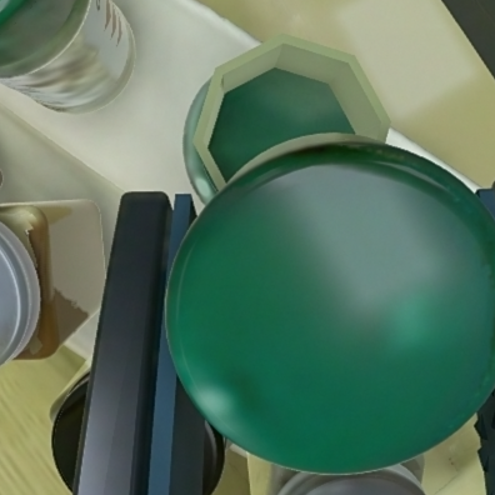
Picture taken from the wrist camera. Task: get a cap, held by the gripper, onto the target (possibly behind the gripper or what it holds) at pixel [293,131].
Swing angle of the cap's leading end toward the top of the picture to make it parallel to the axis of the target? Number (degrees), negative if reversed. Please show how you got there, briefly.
Leading end at [332, 266]
20 mm back along its center line: [344, 317]
If it were straight, that would be at [363, 289]
The difference has a component of 27.7 px toward the bottom of the picture
At about 9.85 px/mm, that's 27.7 / 9.85 = 2.8 mm
Its rear end leans asin(2.8 / 20) = 8° that way, so its leading end points toward the top of the picture
Final answer: -8
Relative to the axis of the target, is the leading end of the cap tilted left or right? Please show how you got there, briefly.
Leading end at [332, 266]
20 mm back along its center line: [344, 317]
If it were straight, that would be at [363, 289]
The difference has a component of 18.1 px left
At about 9.97 px/mm, that's 18.1 / 9.97 = 1.8 mm
Its rear end leans asin(1.8 / 20) = 5° that way, so its leading end points right
Final answer: Right
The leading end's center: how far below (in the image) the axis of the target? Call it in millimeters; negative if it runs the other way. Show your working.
Leading end at [332, 266], target at [293, 131]
Gap along the axis ≈ 10.1 mm
Pushed straight on, it lands at [321, 258]
Its miss has a component of 126.8 px toward the bottom of the picture
Scale that way ≈ 6.98 px/mm
Offset = 126.8 / 6.98 = 18.2 mm
Final answer: 18.2
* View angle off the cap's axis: 15°
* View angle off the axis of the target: 7°
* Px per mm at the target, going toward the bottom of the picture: 6.9
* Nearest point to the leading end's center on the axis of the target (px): [300, 125]
